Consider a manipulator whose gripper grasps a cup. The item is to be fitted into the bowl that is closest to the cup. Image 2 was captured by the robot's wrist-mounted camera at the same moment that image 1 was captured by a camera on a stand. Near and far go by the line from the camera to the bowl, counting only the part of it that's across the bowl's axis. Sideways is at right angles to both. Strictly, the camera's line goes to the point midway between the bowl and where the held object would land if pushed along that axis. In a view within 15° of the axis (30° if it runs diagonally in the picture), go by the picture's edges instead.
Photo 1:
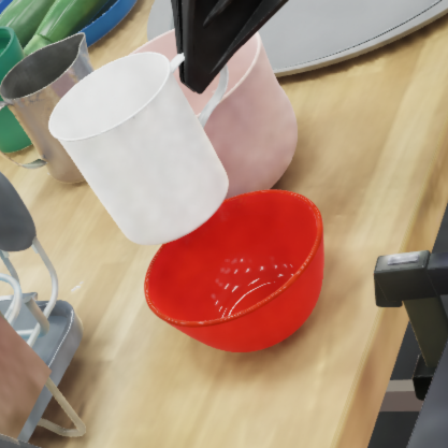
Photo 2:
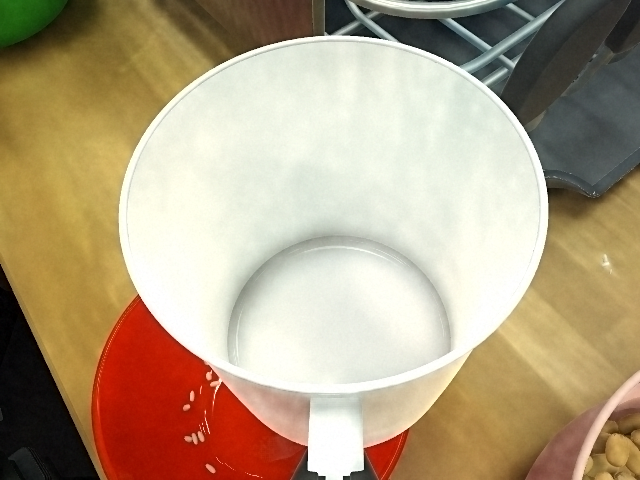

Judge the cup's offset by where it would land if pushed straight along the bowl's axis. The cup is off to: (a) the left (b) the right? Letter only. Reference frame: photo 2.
b
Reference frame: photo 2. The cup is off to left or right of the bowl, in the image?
Right
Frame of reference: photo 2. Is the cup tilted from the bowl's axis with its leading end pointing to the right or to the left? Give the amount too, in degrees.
Left, 1°
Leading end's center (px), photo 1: [177, 207]
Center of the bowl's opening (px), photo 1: [231, 254]
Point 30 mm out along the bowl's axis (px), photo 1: [209, 215]
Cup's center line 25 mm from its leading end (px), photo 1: [157, 174]
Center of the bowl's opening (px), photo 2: [252, 378]
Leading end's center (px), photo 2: [338, 334]
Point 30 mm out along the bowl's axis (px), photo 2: [234, 351]
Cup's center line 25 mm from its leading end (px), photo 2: [336, 302]
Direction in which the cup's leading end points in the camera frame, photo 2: [0.05, 0.49, 0.87]
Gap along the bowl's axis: 27.4 mm
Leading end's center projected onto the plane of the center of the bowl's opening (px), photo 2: [340, 360]
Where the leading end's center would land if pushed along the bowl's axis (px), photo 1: [198, 242]
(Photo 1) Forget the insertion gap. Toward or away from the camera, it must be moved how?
Toward the camera
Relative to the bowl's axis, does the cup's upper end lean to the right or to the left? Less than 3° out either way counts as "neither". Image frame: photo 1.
neither
